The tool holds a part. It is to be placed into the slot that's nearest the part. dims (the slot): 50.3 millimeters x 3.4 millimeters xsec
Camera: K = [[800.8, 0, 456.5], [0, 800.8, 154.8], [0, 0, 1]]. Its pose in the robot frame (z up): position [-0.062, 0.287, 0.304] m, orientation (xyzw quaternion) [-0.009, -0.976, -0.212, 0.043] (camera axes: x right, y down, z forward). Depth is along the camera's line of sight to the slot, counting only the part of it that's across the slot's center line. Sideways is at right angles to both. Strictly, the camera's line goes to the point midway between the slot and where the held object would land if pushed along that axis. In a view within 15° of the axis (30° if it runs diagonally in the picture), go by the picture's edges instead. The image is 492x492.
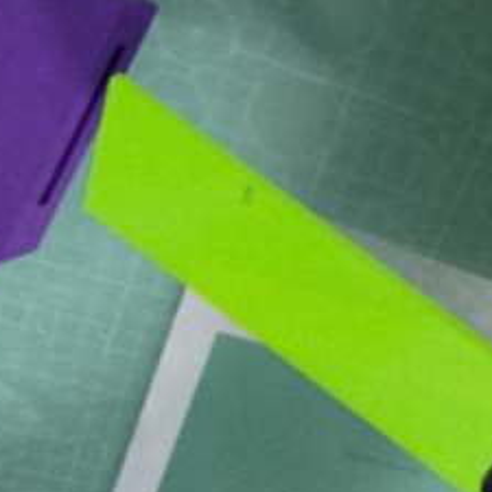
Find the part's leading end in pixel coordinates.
(99, 145)

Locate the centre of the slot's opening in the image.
(80, 128)

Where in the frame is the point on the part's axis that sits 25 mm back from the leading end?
(178, 203)

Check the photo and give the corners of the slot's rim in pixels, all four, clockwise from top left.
(117, 45), (126, 44), (46, 203), (36, 206)

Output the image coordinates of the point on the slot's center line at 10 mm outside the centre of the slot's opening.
(109, 152)

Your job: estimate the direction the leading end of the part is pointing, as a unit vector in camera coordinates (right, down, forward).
[-0.81, -0.58, 0.06]

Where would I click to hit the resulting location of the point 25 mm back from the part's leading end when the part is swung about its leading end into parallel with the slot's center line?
(173, 206)

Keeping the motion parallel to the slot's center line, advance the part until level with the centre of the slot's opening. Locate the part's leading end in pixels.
(79, 129)

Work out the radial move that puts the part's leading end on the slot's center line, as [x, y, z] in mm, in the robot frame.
[-0.2, -0.2, -0.1]

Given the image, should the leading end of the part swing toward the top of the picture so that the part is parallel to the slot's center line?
Yes

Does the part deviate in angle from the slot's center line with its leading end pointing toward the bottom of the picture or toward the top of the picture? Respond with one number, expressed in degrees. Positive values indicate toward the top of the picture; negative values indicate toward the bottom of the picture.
-3

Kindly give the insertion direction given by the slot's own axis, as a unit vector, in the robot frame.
[0.75, -0.49, -0.44]

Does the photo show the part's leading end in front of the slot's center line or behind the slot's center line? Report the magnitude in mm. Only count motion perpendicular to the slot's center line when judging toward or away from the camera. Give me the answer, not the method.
Behind, 0.1 mm

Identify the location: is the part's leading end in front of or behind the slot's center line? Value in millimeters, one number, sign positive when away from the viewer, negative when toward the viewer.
+0.1

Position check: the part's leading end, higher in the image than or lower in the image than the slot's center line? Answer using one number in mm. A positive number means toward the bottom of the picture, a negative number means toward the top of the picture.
+0.3

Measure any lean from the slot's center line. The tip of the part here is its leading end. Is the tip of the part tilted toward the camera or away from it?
toward

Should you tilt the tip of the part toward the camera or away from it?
away

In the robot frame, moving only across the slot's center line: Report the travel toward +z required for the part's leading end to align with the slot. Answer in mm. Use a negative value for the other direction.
-0.1

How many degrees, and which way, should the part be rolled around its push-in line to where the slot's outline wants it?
22° clockwise.

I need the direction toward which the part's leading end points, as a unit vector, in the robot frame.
[0.78, -0.50, -0.37]
